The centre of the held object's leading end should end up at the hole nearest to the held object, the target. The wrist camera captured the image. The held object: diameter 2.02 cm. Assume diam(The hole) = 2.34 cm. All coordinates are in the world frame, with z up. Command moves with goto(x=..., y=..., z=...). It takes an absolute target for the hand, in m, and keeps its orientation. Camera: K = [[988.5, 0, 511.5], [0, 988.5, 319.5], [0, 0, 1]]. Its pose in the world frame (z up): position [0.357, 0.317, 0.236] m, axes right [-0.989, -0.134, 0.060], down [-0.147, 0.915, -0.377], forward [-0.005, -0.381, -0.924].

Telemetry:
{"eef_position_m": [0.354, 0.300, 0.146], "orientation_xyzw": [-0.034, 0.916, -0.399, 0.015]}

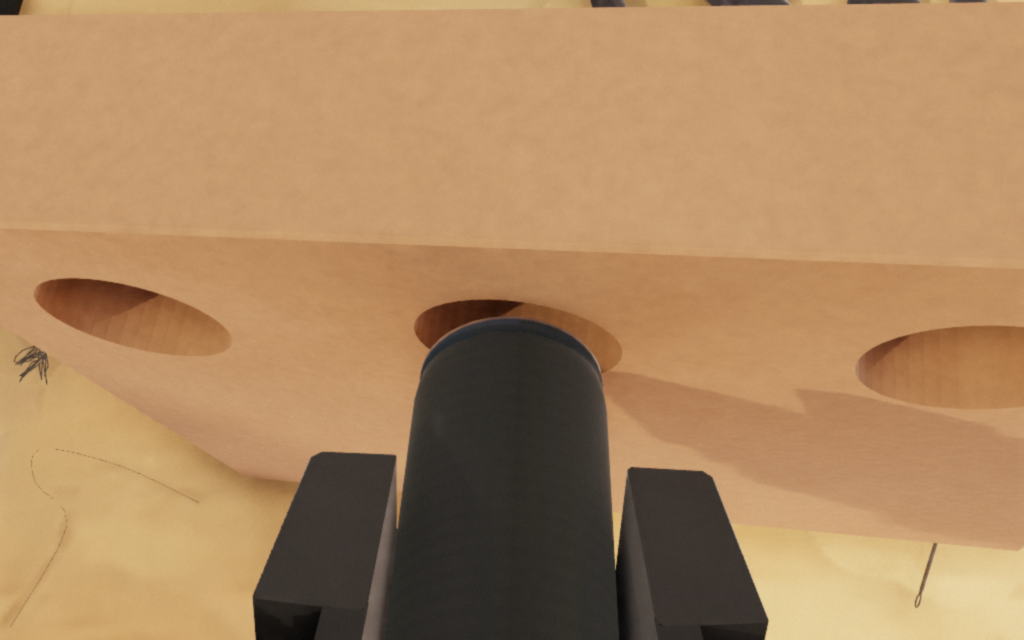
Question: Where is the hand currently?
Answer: [0.354, 0.300, 0.146]
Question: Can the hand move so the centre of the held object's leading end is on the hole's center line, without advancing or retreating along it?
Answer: goto(x=0.354, y=0.300, z=0.144)
